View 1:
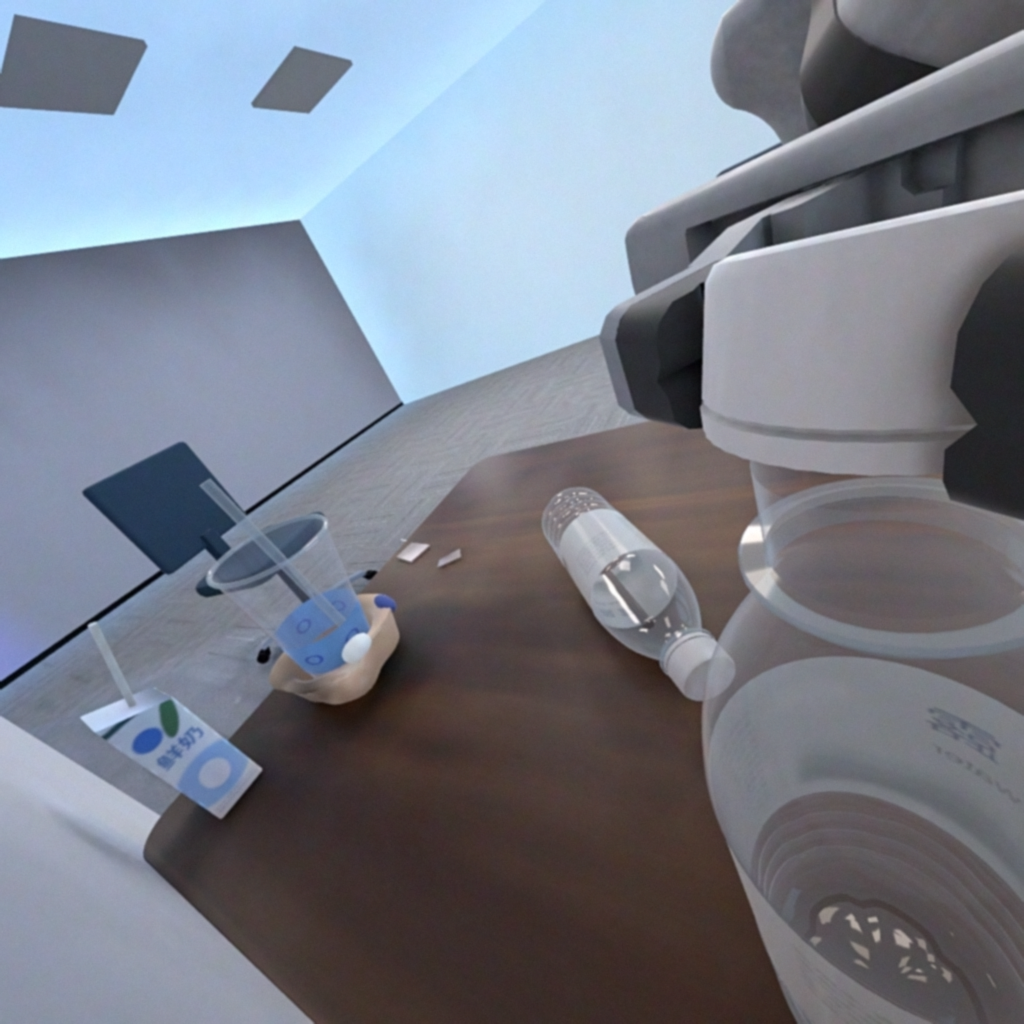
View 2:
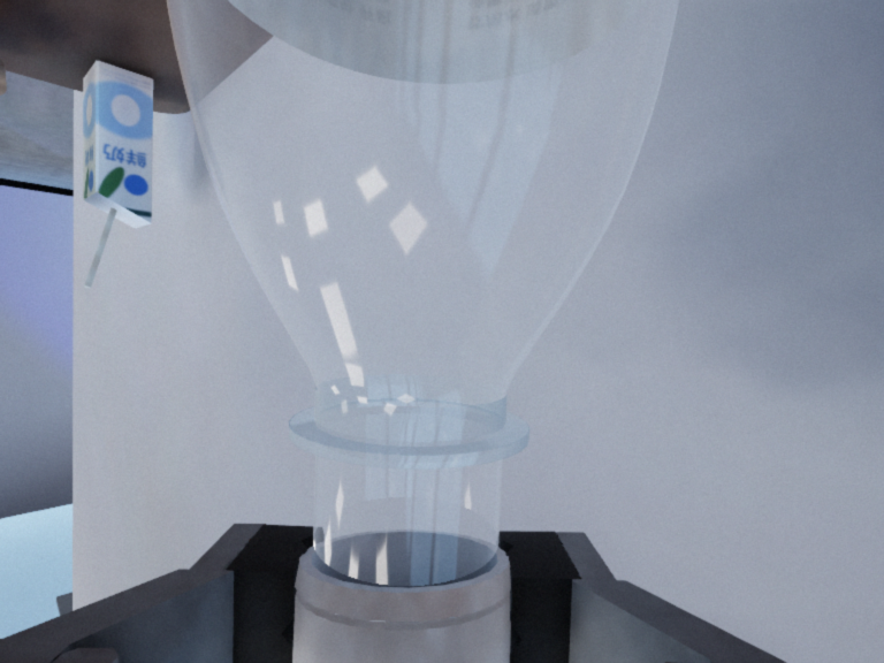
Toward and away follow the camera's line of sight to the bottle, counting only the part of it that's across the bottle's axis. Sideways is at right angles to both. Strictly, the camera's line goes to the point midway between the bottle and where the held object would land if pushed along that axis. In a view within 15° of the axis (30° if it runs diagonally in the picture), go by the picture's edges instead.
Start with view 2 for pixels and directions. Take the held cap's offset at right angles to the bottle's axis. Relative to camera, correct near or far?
Near
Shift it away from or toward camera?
Toward
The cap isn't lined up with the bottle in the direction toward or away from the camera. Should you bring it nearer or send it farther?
Nearer
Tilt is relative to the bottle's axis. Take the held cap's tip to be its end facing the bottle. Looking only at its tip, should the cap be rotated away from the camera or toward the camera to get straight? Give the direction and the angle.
Toward the camera, 13°
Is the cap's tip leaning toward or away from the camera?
It's leaning away from the camera.
